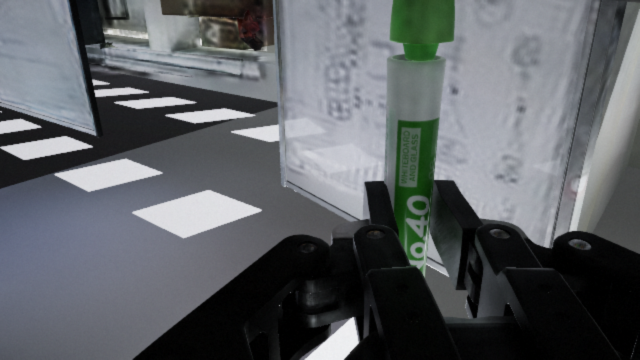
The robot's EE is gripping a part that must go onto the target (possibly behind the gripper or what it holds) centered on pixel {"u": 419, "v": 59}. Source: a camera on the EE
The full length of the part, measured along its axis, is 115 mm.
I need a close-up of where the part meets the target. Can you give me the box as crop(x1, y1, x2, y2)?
crop(370, 10, 510, 150)
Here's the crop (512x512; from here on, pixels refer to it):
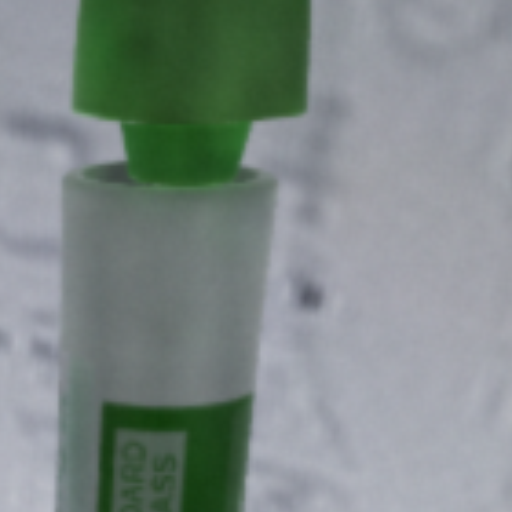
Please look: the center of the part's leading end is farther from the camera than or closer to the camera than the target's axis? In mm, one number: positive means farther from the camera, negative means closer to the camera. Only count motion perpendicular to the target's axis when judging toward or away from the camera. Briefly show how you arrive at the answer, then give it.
Leading end at [169, 172], target at [182, 179]
Gap along the axis ≈ 0.4 mm
Pushed straight on, it lands at [169, 167]
Its miss has a component of 11.9 px farther from the camera
Scale that way ≈ 1.79 px/mm
Offset = 11.9 / 1.79 = 6.6 mm
So: 6.6
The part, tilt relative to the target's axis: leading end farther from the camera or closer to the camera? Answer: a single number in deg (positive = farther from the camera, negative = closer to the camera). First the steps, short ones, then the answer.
Leading end at [169, 172]
20 mm back along its center line: [155, 399]
If it were straight, that would be at [155, 399]
The difference has a component of 0.2 px closer to the camera
At about 2.98 px/mm, that's 0.2 / 2.98 = 0.1 mm
Its tail end leans asin(0.1 / 20) = 0° that way
So: 0
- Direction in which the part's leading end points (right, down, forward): [-0.02, -0.92, -0.39]
